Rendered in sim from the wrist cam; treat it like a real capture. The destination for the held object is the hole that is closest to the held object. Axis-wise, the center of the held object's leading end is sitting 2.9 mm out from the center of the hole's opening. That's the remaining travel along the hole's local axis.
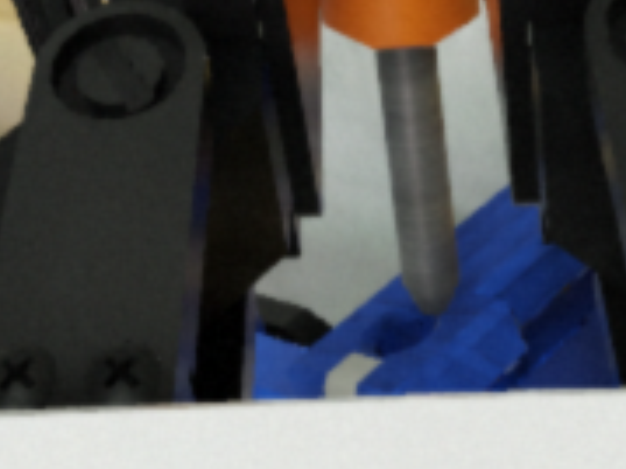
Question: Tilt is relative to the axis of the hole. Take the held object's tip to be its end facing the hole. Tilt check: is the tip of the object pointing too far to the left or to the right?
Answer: left
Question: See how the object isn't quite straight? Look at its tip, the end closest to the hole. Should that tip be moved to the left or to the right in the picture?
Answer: Right
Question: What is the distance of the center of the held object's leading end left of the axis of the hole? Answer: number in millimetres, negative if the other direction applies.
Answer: -4.2
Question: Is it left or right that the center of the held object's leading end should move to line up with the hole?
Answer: Left
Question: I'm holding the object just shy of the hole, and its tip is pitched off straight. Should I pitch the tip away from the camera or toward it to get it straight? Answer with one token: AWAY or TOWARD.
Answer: TOWARD
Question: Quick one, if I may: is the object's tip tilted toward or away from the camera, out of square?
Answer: Away
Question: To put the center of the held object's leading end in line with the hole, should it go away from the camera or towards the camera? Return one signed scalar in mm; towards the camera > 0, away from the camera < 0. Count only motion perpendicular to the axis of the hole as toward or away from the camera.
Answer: -4.4
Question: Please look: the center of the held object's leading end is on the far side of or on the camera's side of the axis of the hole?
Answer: Camera's side
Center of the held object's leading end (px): (433, 308)
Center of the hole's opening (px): (400, 329)
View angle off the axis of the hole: 63.5 deg
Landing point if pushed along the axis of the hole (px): (444, 333)
